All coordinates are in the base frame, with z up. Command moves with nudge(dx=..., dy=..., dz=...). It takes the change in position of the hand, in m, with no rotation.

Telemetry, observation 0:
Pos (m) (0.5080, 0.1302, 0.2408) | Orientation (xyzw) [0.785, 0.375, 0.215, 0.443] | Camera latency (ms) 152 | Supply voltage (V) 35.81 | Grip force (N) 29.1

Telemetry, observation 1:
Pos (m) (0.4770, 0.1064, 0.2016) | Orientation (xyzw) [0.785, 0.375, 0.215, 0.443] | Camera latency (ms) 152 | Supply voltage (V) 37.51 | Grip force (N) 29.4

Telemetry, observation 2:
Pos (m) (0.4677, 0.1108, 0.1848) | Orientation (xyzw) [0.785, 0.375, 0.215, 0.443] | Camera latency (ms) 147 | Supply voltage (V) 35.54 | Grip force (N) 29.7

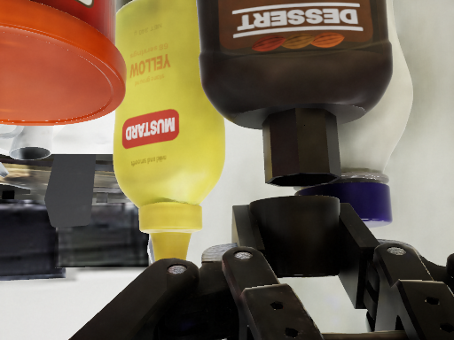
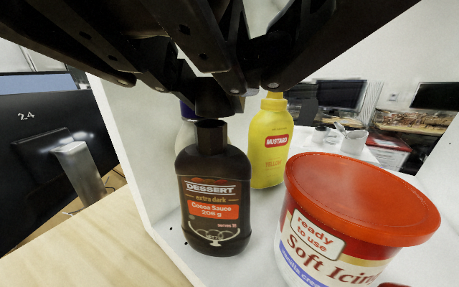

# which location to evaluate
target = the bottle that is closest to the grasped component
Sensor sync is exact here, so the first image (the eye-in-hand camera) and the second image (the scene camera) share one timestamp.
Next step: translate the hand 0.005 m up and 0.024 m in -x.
nudge(dx=-0.0240, dy=0.0000, dz=0.0050)

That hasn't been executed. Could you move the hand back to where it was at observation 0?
nudge(dx=0.0403, dy=0.0194, dz=0.0560)
